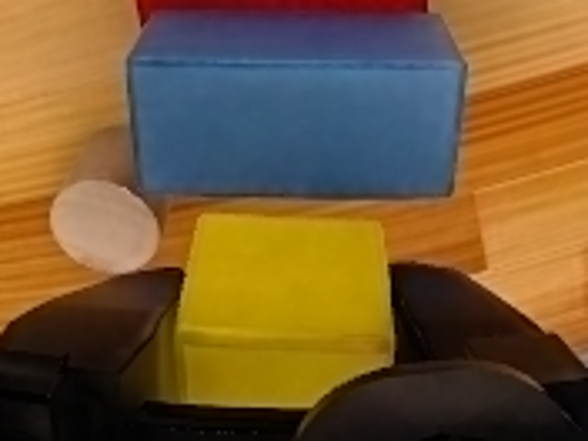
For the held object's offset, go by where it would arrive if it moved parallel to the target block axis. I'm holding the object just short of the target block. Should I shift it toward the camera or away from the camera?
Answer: I should shift it toward the camera.
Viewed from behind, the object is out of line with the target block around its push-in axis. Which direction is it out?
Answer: Clockwise
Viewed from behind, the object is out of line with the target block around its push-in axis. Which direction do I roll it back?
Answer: Counterclockwise
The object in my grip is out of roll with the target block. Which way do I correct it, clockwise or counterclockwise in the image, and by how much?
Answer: Counterclockwise, by 2.0°.
